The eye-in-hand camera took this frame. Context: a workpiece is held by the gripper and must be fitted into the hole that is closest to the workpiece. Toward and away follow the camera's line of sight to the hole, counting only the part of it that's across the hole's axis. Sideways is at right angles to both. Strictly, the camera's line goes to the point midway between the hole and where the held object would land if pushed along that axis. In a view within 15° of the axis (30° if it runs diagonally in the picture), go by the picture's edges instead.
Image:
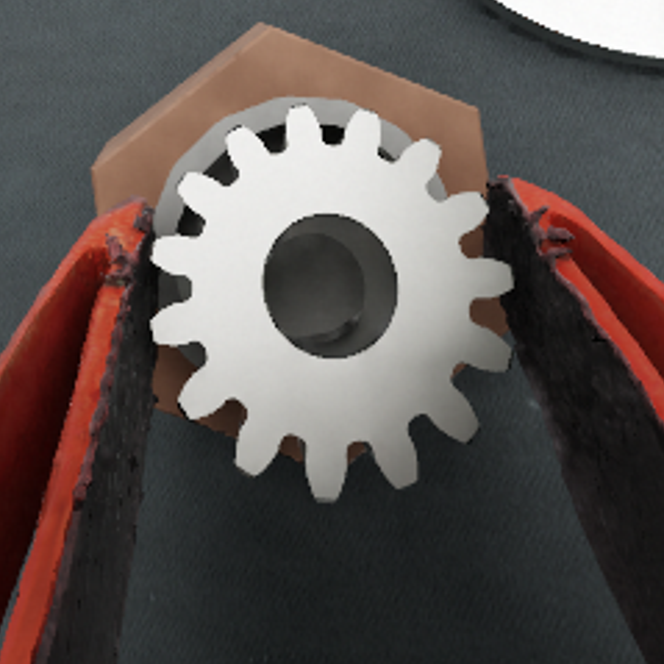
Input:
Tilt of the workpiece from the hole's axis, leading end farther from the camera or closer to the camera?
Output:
farther
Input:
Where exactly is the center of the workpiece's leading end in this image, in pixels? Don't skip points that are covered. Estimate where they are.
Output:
(313, 286)
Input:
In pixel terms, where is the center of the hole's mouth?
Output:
(304, 251)
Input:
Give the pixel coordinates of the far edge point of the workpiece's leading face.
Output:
(383, 438)
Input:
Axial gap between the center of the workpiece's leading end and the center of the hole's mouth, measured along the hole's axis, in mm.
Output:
13 mm
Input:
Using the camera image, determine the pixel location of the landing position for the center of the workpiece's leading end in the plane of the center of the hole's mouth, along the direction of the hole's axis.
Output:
(300, 255)
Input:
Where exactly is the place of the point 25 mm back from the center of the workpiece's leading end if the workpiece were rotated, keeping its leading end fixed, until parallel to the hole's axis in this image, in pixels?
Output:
(350, 373)
